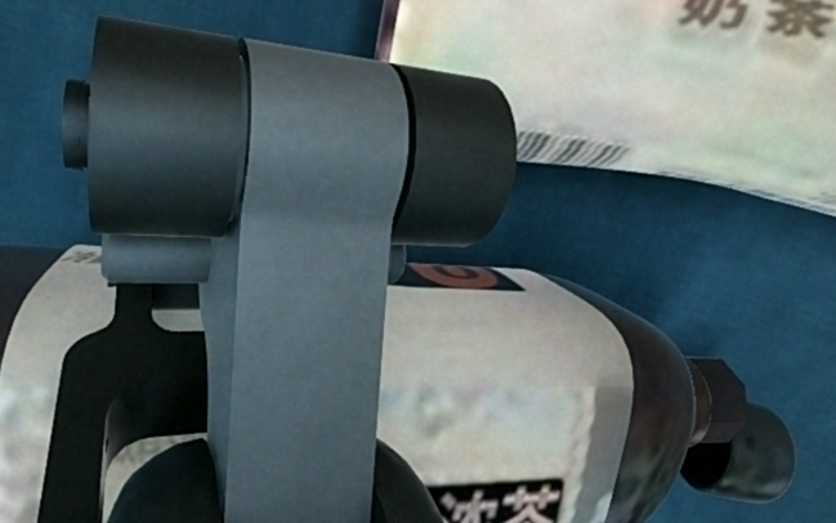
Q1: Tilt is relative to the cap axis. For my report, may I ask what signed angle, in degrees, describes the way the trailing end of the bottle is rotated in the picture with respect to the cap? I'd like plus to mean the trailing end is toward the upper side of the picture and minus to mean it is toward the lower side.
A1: -11°
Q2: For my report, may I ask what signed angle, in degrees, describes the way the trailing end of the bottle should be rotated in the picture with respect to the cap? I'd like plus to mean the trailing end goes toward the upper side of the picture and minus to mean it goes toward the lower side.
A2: +11°
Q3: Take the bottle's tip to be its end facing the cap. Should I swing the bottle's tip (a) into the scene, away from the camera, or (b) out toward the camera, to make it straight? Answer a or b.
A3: b
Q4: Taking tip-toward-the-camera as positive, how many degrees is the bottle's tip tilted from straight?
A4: -12 degrees
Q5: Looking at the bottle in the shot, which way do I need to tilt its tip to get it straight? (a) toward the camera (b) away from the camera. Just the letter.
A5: a
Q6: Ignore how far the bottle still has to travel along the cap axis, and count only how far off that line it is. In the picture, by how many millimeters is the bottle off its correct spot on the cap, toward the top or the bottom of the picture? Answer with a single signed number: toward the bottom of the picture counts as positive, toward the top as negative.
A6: -12.0 mm
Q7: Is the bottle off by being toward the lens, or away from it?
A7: Toward the lens, 9.5 mm.
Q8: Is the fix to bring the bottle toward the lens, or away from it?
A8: Away from the lens, 9.5 mm.
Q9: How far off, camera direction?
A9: 9.5 mm too close to the camera.
